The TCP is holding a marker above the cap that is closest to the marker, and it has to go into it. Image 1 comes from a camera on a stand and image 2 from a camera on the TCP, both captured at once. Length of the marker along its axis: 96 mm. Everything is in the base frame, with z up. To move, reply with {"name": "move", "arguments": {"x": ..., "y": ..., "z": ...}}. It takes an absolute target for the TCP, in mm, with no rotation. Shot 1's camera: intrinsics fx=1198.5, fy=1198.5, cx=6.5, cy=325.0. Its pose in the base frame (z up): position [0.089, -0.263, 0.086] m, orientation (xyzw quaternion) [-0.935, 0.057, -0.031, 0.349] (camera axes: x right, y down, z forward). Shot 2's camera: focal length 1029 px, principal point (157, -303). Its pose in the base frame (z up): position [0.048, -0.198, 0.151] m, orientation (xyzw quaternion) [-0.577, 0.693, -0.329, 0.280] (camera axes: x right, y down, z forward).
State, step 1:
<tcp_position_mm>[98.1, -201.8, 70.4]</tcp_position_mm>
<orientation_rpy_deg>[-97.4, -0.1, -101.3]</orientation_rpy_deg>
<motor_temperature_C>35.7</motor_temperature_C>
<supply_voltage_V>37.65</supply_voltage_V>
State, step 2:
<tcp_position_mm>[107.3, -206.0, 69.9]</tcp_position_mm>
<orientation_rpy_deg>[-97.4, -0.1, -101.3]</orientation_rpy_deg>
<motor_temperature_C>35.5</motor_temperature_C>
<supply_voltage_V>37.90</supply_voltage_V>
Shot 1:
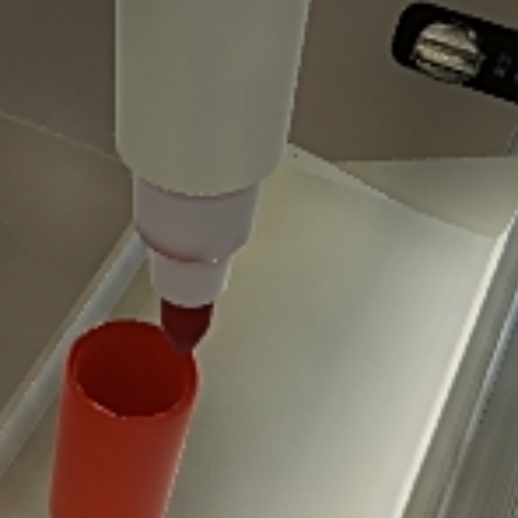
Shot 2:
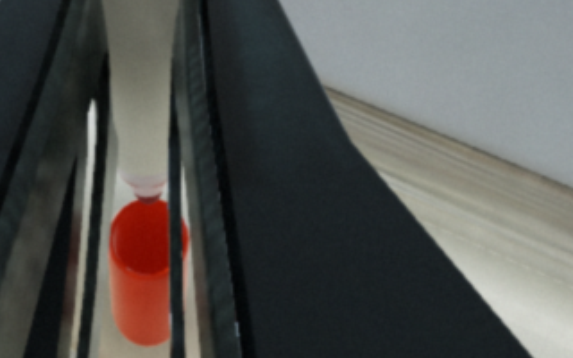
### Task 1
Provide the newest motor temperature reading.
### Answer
35.5 C

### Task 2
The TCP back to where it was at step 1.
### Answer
{"name": "move", "arguments": {"x": 98.1, "y": -201.8, "z": 70.4}}
